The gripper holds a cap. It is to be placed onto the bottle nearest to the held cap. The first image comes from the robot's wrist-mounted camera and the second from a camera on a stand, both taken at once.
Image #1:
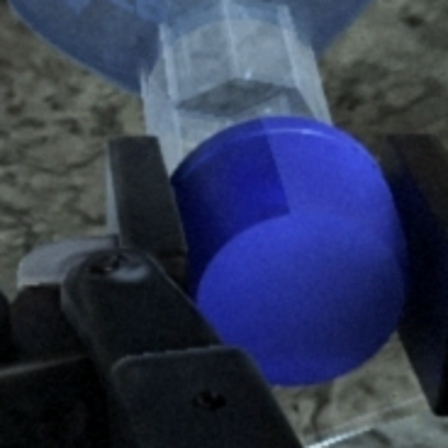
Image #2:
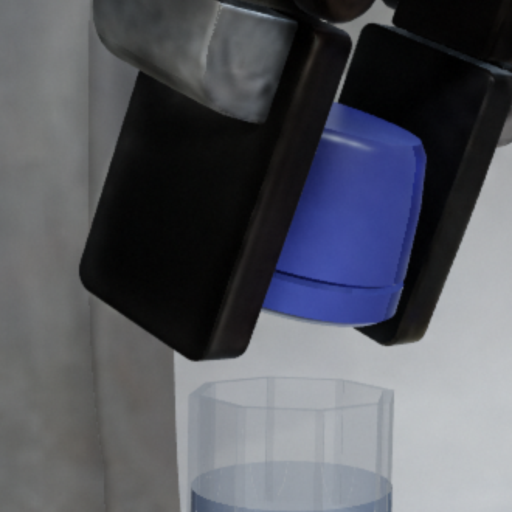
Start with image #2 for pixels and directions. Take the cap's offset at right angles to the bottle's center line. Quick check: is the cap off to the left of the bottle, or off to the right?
It's off to the left.

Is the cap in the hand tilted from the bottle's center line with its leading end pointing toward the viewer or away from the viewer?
Away

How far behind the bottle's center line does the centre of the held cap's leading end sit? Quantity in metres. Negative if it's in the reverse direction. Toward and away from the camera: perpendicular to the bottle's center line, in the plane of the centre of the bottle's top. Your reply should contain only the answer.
-0.0008

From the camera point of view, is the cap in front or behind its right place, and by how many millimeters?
In front, 0.8 mm

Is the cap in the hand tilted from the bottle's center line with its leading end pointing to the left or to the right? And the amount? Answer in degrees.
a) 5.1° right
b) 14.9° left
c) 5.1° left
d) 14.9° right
b

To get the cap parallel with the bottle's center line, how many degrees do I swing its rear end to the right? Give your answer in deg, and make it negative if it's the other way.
-14.9
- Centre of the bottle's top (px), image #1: (239, 137)
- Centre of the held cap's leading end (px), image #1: (270, 218)
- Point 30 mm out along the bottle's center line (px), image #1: (269, 299)
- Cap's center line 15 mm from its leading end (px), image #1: (289, 275)
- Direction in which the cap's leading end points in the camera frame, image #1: [0.05, -0.47, 0.88]
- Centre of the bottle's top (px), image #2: (294, 392)
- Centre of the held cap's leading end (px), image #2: (270, 279)
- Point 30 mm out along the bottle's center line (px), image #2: (300, 149)
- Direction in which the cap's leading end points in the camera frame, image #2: [-0.29, 0.92, 0.26]
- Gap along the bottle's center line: 0.0140 m
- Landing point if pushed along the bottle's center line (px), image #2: (267, 392)
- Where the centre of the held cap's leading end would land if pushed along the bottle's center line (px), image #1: (256, 148)

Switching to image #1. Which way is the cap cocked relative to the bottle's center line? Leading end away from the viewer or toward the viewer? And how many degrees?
18.2° away

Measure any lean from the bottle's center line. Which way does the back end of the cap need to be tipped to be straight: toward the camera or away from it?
The back end needs to be tipped away from the camera.
